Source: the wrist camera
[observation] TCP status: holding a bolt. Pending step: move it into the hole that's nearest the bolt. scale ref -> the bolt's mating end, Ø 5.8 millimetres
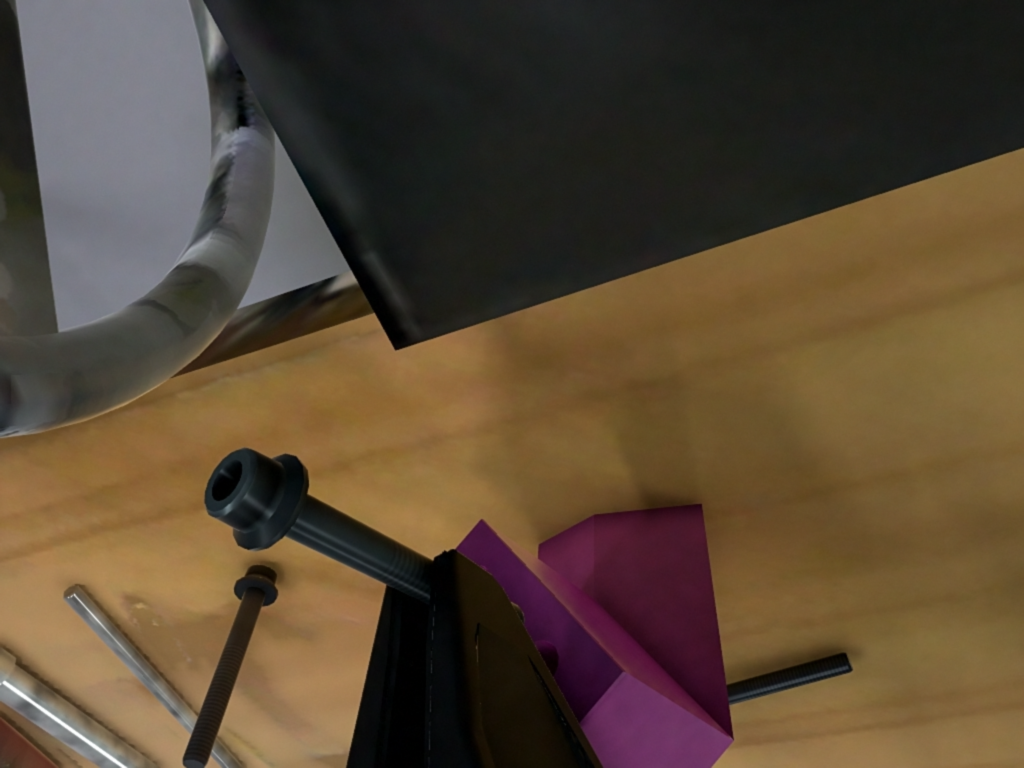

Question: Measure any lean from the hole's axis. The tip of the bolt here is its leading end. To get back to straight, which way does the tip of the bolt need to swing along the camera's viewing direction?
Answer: Away from the camera

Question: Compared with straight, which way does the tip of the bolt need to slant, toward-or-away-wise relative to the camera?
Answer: Away from the camera

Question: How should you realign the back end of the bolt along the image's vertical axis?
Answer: Tilt it up

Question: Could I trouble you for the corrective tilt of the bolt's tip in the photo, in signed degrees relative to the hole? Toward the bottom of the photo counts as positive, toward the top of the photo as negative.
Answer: +2.5°
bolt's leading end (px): (511, 623)
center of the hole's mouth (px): (538, 663)
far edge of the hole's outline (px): (522, 653)
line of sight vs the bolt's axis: 40.4 degrees
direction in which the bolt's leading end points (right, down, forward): [0.58, 0.48, 0.65]
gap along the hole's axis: 11 mm
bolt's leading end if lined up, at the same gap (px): (503, 643)
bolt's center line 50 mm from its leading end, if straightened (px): (284, 487)
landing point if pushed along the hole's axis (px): (546, 643)
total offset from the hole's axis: 3 mm
